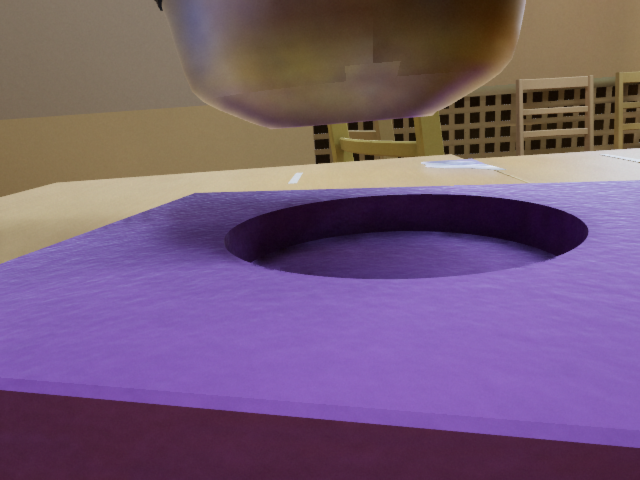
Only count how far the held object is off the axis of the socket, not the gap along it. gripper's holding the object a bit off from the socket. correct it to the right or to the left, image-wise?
to the right

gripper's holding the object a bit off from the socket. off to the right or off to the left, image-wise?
to the left

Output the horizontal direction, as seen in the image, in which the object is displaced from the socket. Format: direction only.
left

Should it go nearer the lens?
Yes

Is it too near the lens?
No
